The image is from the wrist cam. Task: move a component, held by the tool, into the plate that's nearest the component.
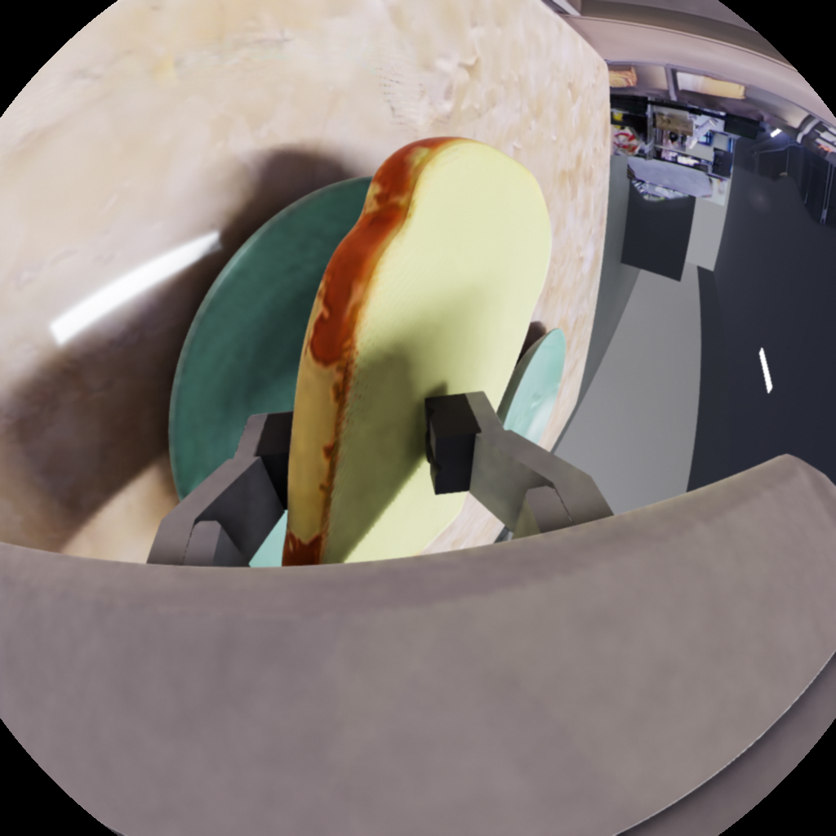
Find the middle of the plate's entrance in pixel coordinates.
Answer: (391, 407)
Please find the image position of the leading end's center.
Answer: (427, 390)
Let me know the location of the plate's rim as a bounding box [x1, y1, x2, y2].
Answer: [181, 183, 492, 581]
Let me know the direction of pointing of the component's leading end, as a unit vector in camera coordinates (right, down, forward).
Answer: [-0.82, -0.36, 0.44]
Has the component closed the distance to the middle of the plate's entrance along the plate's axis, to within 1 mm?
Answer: no
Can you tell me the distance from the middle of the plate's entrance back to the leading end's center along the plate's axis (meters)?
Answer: 0.0265 m
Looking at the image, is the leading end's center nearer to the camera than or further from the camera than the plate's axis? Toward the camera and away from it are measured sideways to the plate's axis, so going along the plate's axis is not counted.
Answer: nearer
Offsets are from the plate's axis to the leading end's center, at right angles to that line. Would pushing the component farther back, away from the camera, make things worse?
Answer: No
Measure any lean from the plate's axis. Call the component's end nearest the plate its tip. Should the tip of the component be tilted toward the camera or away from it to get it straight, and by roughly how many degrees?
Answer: Away from the camera, 3.6°
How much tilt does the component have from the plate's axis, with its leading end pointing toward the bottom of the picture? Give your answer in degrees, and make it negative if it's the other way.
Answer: +1.0
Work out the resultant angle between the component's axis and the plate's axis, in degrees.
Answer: 3.7°
